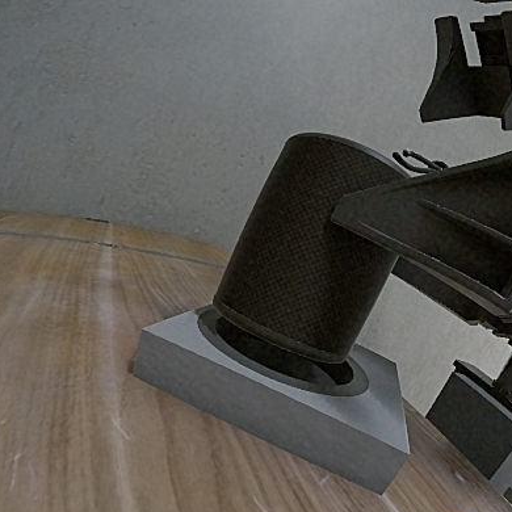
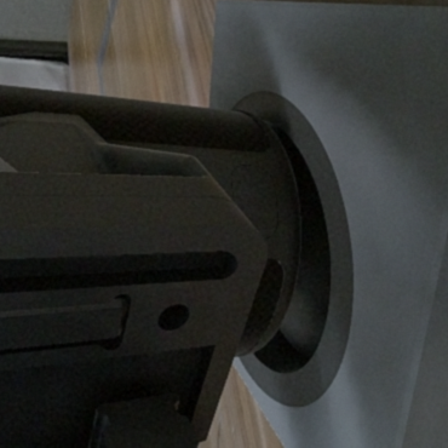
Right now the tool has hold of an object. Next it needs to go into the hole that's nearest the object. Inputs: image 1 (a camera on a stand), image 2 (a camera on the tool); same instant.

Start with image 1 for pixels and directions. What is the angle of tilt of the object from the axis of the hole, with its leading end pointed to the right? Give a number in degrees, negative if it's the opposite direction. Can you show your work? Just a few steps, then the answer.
Leading end at (278, 331)
50 mm back along its center line: (317, 249)
If it were straight, that would be at (313, 247)
The difference has a component of 4.1 px to the right
At about 1.92 px/mm, that's 4.1 / 1.92 = 2.1 mm
Its rear end leans asin(2.1 / 50) = 2° that way, so its leading end points to the left
Answer: -2
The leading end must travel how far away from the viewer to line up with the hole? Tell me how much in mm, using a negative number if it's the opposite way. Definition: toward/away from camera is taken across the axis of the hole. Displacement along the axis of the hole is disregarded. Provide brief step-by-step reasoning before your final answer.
Image 1: leading end at (278, 331), hole at (286, 345)
Image 2: leading end at (238, 229), hole at (259, 242)
Let g be the gap along the axis, d the offset away from image 1's camera, and s the offset to the right in image 1
s ≈ -6.8 mm
In image 1 it looks 5.4 mm out along the axis: 0.95 g + 0.31 d + 0.01 s = 5.4
In image 2 it looks -5.1 mm across the axis (down is positive): -0.94 d + 0.33 s = -5.1
Solving: g = 4.8 mm, d = 3.0 mm
Answer: -3.0
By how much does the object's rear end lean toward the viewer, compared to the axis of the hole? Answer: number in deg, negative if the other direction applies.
-6
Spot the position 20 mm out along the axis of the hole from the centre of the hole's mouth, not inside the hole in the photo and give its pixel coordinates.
(300, 312)
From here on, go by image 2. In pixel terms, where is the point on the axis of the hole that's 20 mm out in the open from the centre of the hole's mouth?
(203, 248)
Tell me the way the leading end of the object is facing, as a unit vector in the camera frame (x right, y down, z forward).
[0.93, 0.07, 0.37]
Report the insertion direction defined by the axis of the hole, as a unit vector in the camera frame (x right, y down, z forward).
[0.95, -0.04, 0.32]
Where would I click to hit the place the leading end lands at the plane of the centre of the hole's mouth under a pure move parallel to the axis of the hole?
(251, 228)
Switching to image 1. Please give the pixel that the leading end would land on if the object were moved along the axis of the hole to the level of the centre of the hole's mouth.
(275, 339)
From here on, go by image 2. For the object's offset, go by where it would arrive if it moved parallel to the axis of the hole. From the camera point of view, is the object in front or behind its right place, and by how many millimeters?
Behind, 5.5 mm
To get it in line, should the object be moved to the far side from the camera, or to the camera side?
To the camera side, 5.5 mm.
